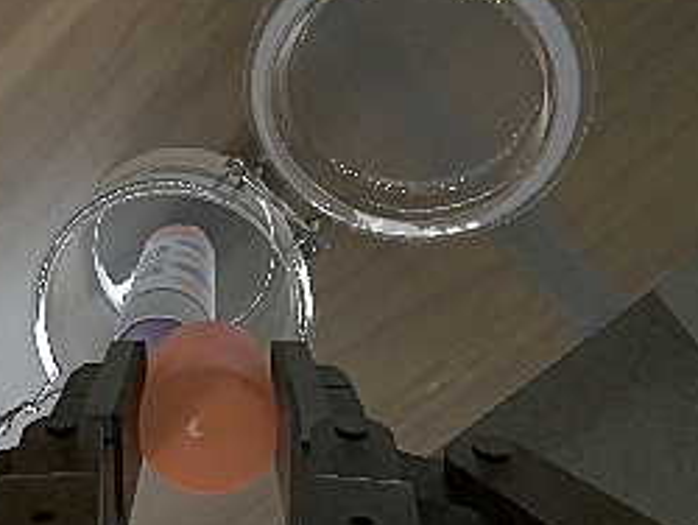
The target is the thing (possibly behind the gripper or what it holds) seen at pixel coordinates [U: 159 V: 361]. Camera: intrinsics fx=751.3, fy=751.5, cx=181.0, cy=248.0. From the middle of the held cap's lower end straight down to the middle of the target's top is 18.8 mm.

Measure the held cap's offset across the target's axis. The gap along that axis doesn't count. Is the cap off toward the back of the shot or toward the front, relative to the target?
Toward the front

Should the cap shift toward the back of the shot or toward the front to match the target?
Toward the back

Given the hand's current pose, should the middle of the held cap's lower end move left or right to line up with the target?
Left

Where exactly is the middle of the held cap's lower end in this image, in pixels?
(209, 378)

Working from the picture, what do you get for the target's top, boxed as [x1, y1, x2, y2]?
[108, 313, 210, 408]

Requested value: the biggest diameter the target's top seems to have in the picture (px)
102 px

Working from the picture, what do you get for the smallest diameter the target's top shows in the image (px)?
94 px

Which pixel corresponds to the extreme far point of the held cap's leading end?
(202, 434)

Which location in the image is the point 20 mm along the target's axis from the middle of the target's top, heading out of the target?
(152, 397)

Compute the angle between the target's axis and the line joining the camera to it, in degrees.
23.2°

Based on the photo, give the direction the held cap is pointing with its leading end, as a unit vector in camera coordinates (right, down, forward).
[0.05, -0.25, 0.97]

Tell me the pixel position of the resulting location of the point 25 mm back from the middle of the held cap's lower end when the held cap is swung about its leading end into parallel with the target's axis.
(208, 434)

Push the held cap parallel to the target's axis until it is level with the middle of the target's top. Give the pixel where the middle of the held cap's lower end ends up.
(210, 346)
